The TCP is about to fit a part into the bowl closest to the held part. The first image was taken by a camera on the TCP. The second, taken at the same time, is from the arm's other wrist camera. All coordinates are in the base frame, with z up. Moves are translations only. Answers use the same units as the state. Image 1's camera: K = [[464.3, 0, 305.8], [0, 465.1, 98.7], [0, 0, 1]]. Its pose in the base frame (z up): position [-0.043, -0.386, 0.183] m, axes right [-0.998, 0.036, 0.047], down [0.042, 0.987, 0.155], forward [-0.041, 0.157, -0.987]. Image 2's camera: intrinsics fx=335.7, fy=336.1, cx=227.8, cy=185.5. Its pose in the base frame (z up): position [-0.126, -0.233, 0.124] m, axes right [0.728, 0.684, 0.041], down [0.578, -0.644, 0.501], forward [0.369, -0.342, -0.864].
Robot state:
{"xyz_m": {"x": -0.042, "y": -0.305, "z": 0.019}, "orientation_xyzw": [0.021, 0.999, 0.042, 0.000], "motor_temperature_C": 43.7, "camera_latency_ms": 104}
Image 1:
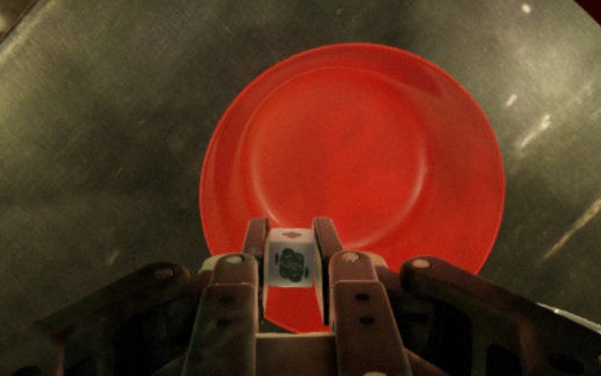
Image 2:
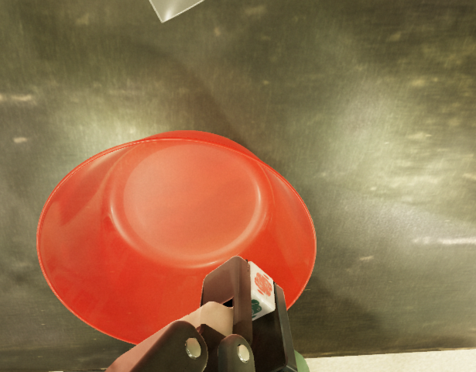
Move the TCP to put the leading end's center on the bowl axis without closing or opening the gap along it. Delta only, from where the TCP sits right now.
{"x": -0.025, "y": -0.017, "z": 0.000}
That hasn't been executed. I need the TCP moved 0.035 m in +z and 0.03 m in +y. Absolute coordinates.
{"x": -0.042, "y": -0.275, "z": 0.054}
